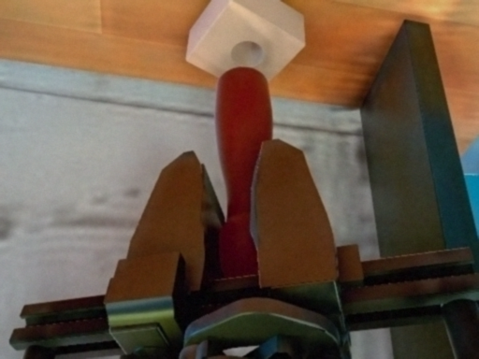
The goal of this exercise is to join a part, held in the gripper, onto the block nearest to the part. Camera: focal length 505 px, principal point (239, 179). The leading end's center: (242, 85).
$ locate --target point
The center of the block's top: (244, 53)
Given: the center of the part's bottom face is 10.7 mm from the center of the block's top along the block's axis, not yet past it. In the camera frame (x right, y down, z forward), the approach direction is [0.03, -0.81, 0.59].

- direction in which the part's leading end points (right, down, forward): [-0.02, -0.81, 0.59]
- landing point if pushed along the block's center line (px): (243, 64)
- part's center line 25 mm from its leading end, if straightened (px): (239, 143)
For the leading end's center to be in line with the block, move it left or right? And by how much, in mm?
0 mm
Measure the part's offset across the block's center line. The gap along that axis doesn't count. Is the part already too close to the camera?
No
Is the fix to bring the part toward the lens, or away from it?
Toward the lens, 5 mm.
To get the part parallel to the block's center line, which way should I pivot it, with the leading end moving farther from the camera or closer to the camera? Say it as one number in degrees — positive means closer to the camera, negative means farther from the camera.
0
